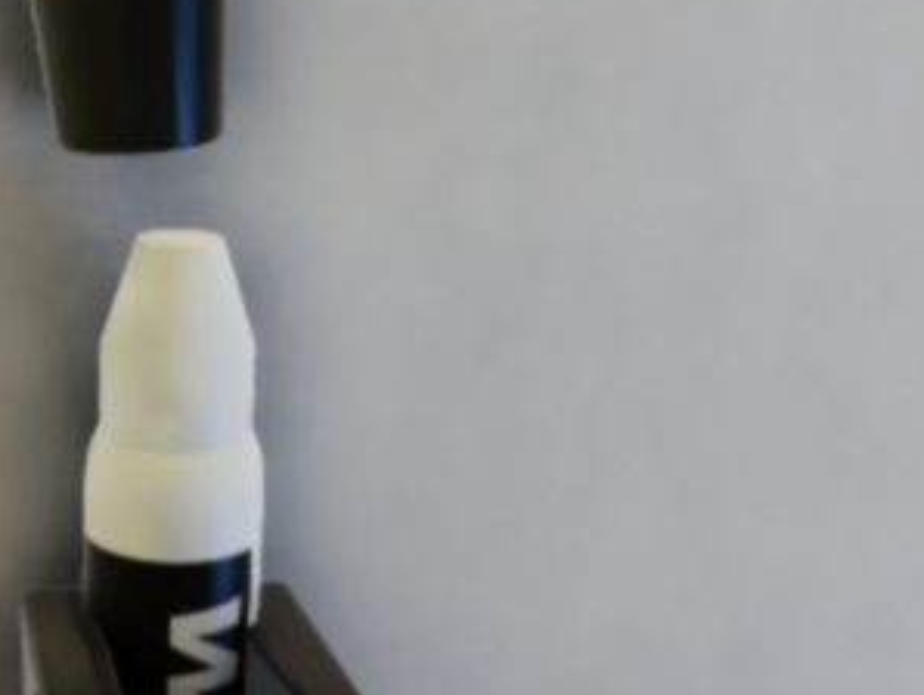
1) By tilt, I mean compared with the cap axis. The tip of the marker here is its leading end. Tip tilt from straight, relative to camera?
3° away from the camera.
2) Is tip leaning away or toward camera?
away
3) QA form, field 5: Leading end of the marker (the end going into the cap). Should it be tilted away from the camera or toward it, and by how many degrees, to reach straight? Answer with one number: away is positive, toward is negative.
-3°
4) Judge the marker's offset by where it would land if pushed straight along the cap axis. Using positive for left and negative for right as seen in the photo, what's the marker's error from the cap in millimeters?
-3.0 mm
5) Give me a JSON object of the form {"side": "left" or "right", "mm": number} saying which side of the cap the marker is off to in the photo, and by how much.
{"side": "right", "mm": 3.0}
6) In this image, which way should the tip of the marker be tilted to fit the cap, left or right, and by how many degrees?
Left, 5 degrees
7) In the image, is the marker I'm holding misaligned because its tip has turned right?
Yes
